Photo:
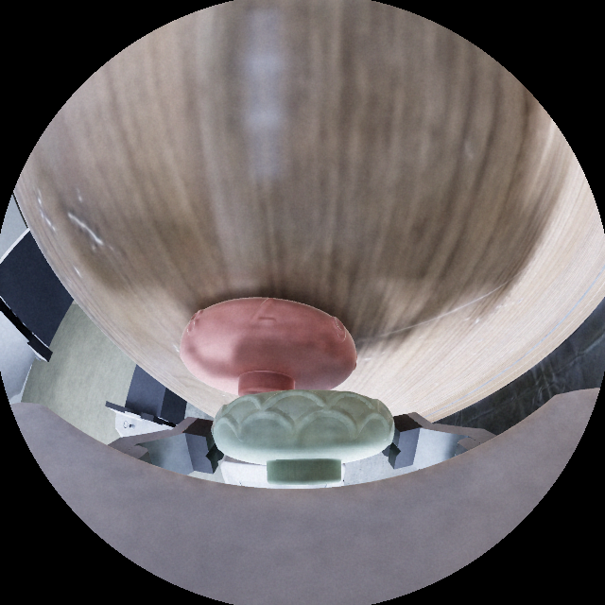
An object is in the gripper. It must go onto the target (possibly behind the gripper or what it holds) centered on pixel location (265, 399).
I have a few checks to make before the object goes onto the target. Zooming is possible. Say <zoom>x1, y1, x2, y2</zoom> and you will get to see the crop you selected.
<zoom>170, 320, 430, 580</zoom>
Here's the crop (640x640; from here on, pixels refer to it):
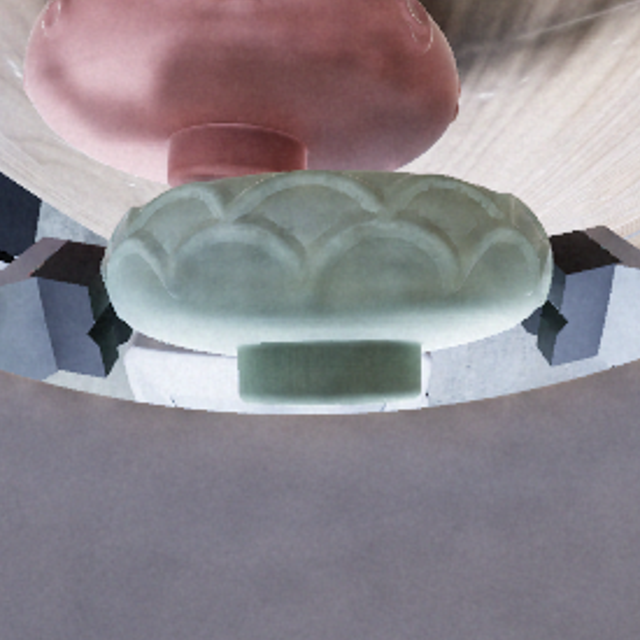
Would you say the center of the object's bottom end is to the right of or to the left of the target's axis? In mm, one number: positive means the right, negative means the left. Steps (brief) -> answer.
Leading end at [326, 242], target at [235, 193]
Gap along the axis ≈ 11.1 mm
Pushed straight on, it lands at [324, 178]
Its miss has a component of 88.9 px to the right
Scale that way ≈ 5.72 px/mm
Offset = 88.9 / 5.72 = 15.5 mm
Final answer: 15.5
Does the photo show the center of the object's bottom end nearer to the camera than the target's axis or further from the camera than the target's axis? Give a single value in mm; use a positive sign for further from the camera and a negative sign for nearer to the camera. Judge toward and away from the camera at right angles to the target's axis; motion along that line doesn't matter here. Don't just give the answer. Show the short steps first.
Leading end at [326, 242], target at [235, 193]
Gap along the axis ≈ 11.1 mm
Pushed straight on, it lands at [324, 178]
Its miss has a component of 16.2 px nearer to the camera
Scale that way ≈ 1.5 px/mm
Offset = 16.2 / 1.5 = 10.8 mm
Final answer: -10.8
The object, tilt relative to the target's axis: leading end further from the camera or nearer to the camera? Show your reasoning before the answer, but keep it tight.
If it were straight, the object would be seen about 80° from end-on
It's seen about 72° from end-on
Its rear end leans 80 - 72 = 8° nearer to the camera, so its leading end points further from the camera
Final answer: Further
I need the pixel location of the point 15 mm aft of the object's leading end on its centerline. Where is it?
[328, 332]
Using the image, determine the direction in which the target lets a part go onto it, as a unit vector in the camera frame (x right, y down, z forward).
[-0.03, -0.76, 0.65]
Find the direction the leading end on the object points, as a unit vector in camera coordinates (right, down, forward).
[-0.02, -0.66, 0.76]
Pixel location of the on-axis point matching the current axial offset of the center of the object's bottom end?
[233, 251]
